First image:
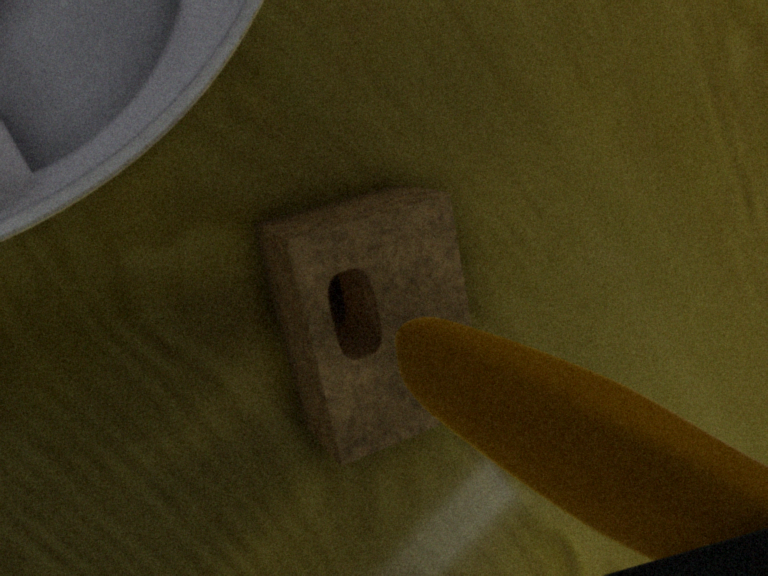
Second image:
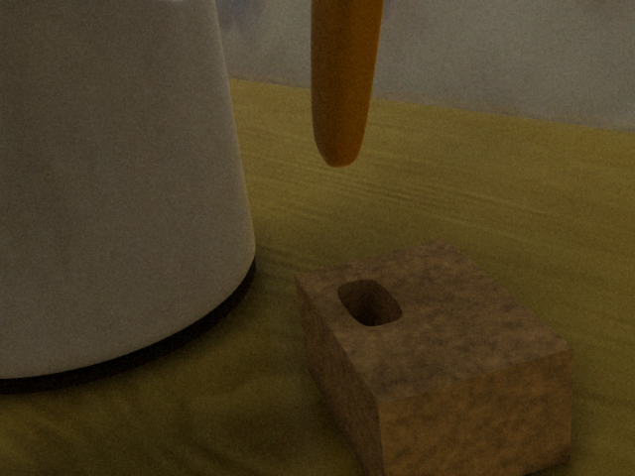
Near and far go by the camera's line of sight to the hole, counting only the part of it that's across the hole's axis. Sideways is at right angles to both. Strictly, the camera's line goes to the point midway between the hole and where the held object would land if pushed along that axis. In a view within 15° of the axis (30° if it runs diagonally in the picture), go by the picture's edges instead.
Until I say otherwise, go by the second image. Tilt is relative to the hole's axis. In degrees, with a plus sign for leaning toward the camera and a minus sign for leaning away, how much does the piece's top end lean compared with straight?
+3°
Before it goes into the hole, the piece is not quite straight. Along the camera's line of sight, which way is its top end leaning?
Toward the camera
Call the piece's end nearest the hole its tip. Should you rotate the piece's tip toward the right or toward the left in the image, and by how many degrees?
Toward the right, 10°
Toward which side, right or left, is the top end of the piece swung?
right
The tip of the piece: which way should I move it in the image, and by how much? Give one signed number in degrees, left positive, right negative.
-10°
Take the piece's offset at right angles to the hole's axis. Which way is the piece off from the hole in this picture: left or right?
left
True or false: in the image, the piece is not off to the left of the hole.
False
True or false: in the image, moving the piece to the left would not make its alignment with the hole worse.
False
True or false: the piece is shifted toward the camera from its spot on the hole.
False
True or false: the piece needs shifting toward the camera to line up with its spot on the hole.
True
